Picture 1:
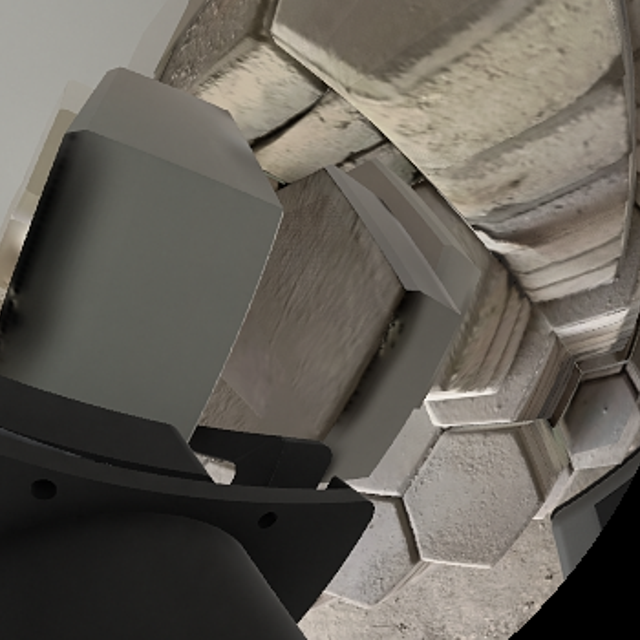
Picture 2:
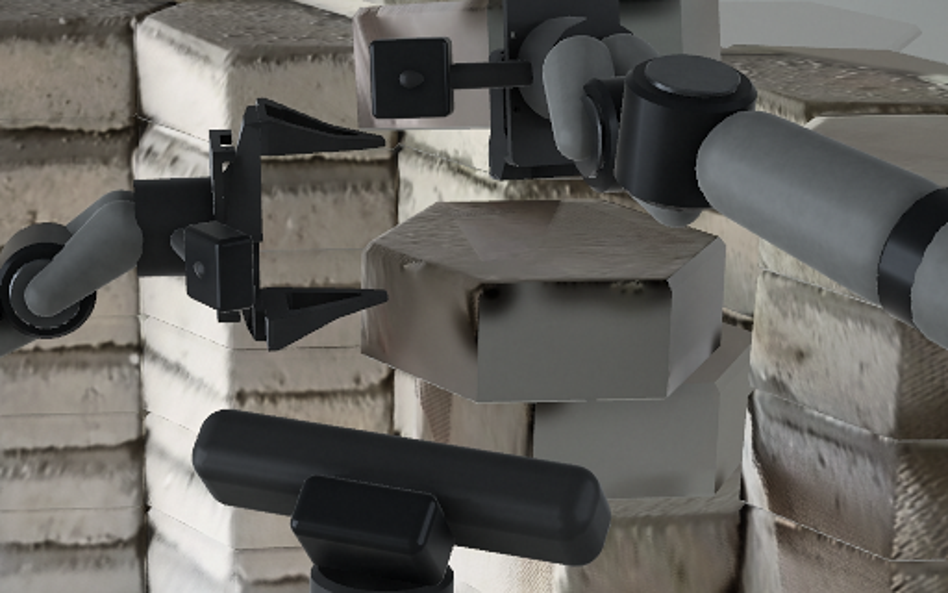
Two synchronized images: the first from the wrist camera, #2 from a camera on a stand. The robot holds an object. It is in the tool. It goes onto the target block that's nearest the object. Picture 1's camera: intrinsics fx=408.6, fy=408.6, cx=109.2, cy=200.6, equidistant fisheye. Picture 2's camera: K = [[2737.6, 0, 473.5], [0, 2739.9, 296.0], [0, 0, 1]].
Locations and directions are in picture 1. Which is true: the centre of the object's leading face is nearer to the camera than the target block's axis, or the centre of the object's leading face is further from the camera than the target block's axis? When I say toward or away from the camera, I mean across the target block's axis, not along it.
Nearer
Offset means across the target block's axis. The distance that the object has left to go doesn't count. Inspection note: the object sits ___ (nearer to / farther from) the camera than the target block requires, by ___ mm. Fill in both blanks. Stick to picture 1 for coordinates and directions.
Nearer to, 10.7 mm
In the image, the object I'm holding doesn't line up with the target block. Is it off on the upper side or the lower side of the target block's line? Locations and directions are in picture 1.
lower
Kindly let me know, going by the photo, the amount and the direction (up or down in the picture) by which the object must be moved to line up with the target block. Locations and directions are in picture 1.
Up, 10.0 mm
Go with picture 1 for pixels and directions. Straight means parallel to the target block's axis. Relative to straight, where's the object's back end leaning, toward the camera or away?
It's leaning away from the camera.
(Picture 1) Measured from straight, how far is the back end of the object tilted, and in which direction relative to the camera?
11.7°, away from the camera
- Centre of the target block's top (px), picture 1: (258, 318)
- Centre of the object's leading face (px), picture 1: (162, 304)
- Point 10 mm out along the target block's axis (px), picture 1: (247, 314)
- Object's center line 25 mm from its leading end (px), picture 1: (120, 290)
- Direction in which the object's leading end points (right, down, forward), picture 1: [0.93, 0.35, 0.07]
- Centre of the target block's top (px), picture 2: (546, 238)
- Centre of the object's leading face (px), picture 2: (543, 120)
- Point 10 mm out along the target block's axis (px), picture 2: (547, 222)
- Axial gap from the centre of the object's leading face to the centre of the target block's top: 77.3 mm
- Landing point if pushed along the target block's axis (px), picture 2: (538, 243)
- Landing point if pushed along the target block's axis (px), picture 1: (263, 336)
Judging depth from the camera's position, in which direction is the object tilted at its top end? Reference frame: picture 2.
Away from the camera's position
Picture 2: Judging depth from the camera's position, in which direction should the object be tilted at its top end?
Toward the camera's position
